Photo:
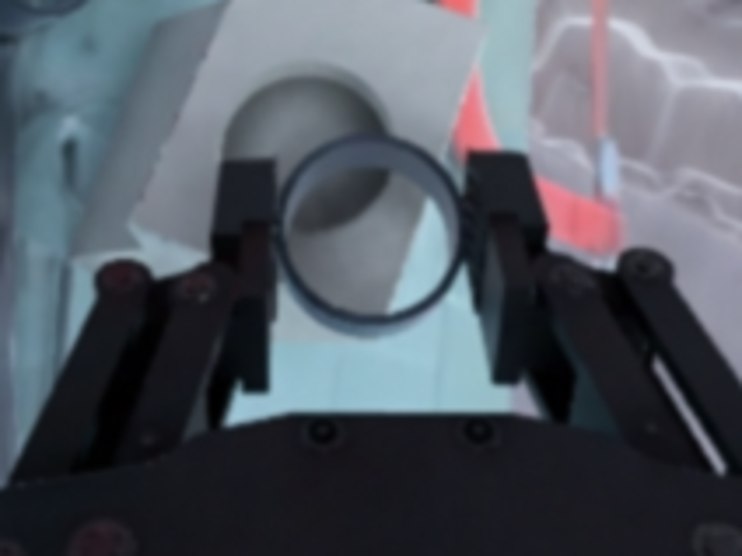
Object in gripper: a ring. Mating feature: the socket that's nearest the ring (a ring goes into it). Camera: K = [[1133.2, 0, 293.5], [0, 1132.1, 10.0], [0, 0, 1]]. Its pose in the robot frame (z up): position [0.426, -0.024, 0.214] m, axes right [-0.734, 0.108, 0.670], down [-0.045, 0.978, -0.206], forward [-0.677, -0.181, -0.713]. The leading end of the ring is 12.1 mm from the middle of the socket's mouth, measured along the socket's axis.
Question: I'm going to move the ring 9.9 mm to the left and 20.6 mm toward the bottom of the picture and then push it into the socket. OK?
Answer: No. That move goes the wrong way. Shift the ring 9.9 mm to the left and 20.6 mm toward the top of the picture. Then guide it straight in.
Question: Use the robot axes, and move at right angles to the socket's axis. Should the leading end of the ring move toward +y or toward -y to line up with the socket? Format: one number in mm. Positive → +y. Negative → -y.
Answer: -21.1
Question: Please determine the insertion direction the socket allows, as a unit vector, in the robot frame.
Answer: [-0.65, 0.21, -0.73]
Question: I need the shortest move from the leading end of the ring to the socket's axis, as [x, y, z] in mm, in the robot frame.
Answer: [2.7, -21.1, -8.5]
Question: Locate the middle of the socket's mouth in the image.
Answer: [306, 143]
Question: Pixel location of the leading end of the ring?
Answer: [367, 245]
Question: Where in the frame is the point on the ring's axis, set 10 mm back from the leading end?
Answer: [369, 232]
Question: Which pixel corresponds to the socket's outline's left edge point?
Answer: [216, 144]
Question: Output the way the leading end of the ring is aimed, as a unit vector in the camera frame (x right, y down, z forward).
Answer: [0.02, 0.39, 0.92]
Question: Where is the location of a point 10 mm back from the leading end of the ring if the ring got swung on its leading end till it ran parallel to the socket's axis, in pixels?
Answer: [370, 232]
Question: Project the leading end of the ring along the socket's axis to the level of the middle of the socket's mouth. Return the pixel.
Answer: [363, 258]
